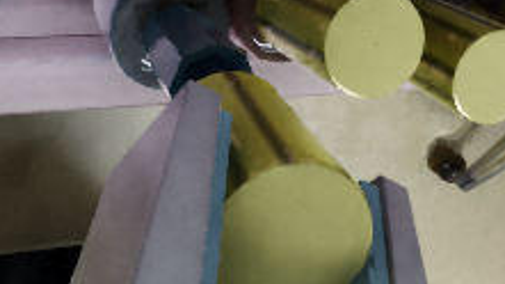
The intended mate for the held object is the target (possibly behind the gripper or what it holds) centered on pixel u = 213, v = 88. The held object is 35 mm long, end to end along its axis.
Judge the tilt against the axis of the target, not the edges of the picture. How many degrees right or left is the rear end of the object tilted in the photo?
3.5° left.
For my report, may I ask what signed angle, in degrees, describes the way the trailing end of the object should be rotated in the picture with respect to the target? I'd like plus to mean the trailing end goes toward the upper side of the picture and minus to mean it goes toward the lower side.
-1.6°
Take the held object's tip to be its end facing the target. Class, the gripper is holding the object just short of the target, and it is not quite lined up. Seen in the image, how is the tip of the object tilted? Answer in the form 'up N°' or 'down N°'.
down 1.6°
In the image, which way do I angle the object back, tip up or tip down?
Tip up
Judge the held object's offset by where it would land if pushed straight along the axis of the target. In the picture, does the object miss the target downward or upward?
It misses downward in the picture.
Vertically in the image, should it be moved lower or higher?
Higher
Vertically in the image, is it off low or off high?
Low
